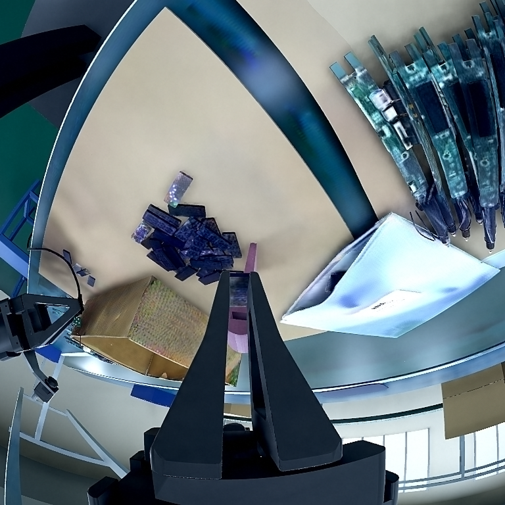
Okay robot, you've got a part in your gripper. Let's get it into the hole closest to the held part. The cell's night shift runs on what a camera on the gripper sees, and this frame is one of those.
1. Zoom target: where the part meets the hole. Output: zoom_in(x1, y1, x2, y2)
zoom_in(180, 250, 290, 360)
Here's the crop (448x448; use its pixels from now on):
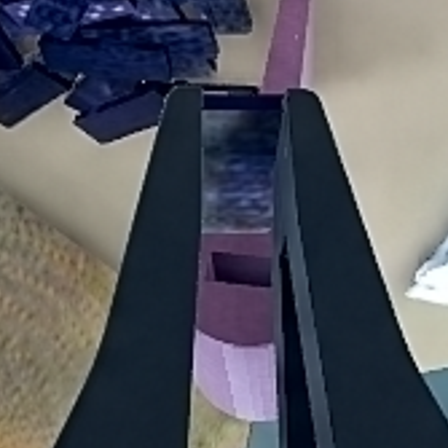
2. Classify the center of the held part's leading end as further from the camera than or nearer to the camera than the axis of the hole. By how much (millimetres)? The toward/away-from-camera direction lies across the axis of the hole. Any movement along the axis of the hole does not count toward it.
4.3 mm nearer
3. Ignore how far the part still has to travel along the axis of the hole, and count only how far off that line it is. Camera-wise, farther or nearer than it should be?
Nearer
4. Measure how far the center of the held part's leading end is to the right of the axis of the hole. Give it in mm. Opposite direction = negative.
-1.9
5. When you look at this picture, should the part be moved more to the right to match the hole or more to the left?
right
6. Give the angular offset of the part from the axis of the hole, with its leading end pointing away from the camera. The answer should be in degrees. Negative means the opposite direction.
1
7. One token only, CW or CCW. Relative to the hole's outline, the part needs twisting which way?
CW
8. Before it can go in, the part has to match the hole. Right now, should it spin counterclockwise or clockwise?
clockwise
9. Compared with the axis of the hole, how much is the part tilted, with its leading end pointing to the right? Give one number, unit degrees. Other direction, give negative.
-6
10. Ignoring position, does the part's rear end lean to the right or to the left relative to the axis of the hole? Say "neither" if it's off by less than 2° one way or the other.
right
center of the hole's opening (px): x=250, y=270
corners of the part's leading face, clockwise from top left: x=191, y=219, x=269, y=218, x=270, y=232, x=191, y=233
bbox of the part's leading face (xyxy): [191, 218, 270, 233]
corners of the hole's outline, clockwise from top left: x=210, y=251, x=295, y=260, x=291, y=290, x=204, y=280
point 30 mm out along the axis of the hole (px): x=238, y=165
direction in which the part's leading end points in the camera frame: [-0.10, 0.65, 0.75]
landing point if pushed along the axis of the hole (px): x=241, y=297
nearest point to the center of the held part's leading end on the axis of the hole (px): x=241, y=196
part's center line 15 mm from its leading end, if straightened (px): x=222, y=164
